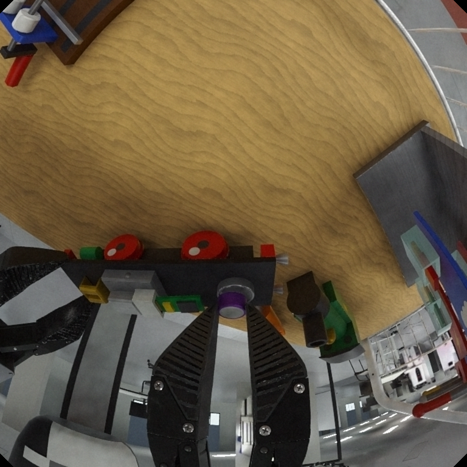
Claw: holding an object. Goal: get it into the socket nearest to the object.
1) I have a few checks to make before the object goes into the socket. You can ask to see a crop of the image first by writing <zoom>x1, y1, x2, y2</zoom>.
<zoom>190, 250, 290, 350</zoom>
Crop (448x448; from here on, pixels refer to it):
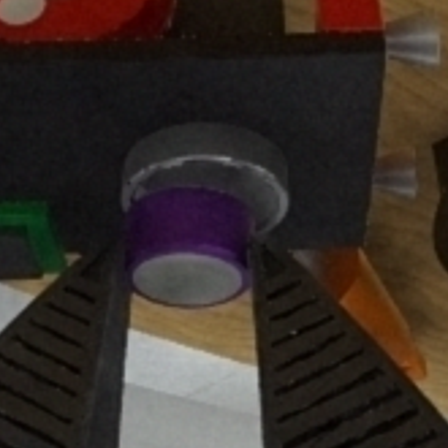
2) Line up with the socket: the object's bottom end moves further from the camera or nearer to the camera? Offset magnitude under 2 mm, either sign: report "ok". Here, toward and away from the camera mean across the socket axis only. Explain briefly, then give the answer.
Leading end at [189, 218], socket at [205, 205]
Gap along the axis ≈ 0.2 mm
Pushed straight in, it lands at [189, 217]
Its miss has a component of 12.8 px further from the camera
Scale that way ≈ 3.81 px/mm
Offset = 12.8 / 3.81 = 3.4 mm
Answer: Nearer
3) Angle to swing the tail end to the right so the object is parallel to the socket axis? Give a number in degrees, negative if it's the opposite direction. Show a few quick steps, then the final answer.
Leading end at [189, 218]
10 mm back along its center line: [187, 280]
If it were straight, that would be at [187, 280]
The difference has a component of 0.5 px to the left
At about 7.48 px/mm, that's 0.5 / 7.48 = 0.1 mm
Its tail end leans asin(0.1 / 10) = 1° that way, so its leading end points to the right
Answer: 1
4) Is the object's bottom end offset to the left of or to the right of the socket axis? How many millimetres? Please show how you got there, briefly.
Leading end at [189, 218], socket at [205, 205]
Gap along the axis ≈ 0.2 mm
Pushed straight in, it lands at [189, 217]
Its miss has a component of 15.4 px to the left
Scale that way ≈ 7.22 px/mm
Offset = 15.4 / 7.22 = 2.1 mm
Answer: Left, 2.1 mm
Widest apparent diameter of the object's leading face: 128 px
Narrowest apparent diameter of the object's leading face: 68 px
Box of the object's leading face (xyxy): [125, 182, 253, 251]
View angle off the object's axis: 58 degrees
